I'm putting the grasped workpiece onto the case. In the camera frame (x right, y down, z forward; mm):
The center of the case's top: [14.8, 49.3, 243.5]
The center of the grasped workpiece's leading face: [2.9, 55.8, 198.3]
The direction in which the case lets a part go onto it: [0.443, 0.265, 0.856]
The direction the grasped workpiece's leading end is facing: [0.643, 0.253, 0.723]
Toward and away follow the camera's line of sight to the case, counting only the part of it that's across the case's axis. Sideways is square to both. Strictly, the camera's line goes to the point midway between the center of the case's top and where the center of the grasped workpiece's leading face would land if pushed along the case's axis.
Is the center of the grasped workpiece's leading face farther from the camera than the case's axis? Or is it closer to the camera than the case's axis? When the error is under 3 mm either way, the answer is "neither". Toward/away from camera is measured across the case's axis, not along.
Closer
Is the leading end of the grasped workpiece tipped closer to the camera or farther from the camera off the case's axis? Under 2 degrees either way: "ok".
Closer
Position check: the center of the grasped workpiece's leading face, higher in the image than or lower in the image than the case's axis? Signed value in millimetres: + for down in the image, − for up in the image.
18.0
